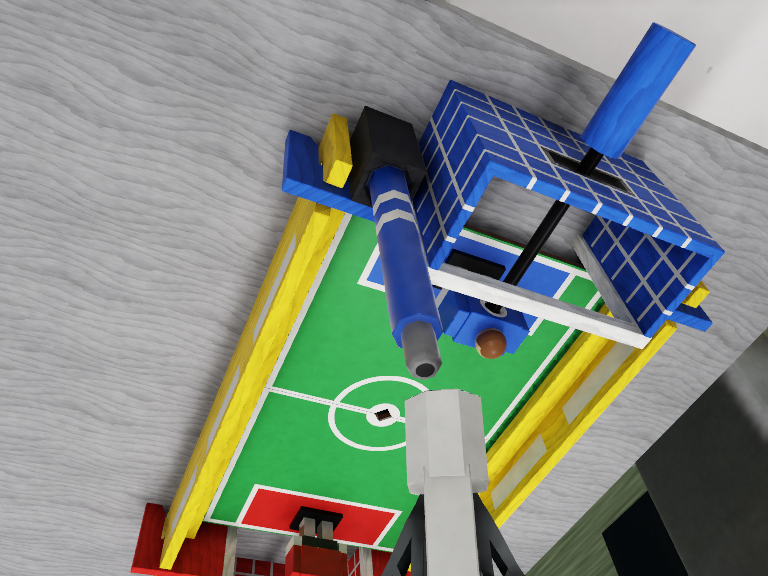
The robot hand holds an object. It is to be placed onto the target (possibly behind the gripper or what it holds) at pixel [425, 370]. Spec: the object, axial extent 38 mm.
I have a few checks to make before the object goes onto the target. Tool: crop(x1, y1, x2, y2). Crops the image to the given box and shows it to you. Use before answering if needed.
crop(360, 250, 640, 530)
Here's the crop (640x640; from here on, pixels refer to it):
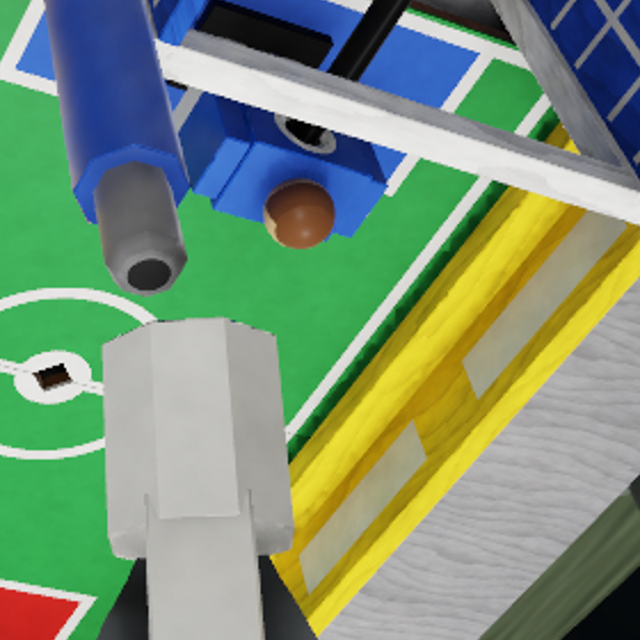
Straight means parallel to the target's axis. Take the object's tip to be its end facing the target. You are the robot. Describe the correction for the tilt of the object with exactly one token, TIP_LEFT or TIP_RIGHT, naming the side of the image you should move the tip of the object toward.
TIP_LEFT
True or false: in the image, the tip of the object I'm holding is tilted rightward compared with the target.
True
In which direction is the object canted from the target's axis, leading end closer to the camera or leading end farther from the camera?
closer
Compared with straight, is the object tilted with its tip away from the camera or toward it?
It's tilted with its tip toward the camera.
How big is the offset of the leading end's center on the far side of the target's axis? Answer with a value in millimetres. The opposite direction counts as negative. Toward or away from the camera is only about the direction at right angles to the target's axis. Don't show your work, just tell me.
-1
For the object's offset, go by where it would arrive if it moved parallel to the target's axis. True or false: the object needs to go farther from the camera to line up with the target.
True
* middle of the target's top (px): (149, 274)
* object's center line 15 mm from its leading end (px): (199, 510)
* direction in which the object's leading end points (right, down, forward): [-0.01, -0.85, 0.52]
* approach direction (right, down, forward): [-0.09, -0.60, 0.79]
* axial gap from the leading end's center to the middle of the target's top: 12 mm
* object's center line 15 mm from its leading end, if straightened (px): (217, 479)
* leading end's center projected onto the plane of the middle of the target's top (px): (169, 260)
